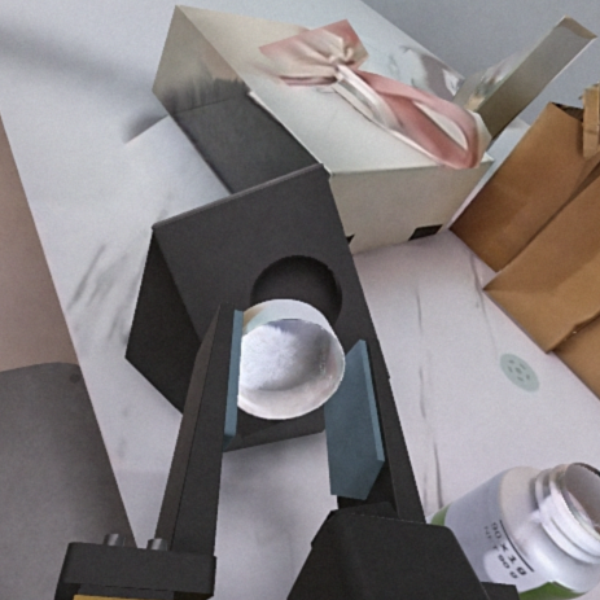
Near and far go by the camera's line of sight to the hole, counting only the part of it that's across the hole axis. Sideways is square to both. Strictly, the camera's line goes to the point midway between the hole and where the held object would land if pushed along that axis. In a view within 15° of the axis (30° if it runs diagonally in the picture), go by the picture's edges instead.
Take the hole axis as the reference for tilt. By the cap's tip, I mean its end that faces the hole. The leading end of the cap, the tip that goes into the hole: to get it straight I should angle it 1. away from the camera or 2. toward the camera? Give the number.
1
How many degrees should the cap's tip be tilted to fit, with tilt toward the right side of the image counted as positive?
-7°
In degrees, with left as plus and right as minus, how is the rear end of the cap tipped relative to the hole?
+7°
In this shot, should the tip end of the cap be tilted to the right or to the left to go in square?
It should be tilted to the left.
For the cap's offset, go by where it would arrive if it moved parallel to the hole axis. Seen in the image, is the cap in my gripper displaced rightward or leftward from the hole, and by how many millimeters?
Leftward, 14 mm
